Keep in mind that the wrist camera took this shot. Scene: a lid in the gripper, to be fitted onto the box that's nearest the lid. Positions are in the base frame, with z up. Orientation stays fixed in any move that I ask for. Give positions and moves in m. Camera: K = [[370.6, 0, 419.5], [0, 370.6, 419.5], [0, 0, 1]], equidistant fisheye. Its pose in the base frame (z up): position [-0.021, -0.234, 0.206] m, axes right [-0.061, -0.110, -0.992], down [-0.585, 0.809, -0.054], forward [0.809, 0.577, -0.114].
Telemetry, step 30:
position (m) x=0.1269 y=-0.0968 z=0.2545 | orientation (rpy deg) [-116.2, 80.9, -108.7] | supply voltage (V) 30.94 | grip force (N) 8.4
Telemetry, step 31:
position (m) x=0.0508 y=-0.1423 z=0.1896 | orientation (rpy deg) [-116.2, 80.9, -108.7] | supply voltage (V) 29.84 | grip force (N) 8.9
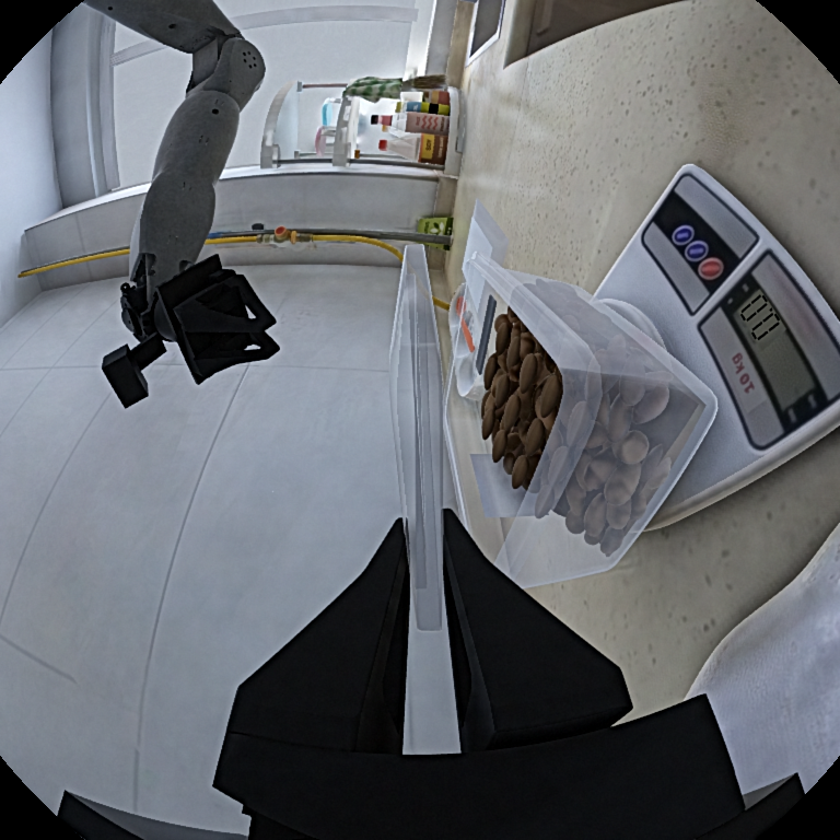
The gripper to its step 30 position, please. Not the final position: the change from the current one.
x=0.0761 y=0.0455 z=0.0649
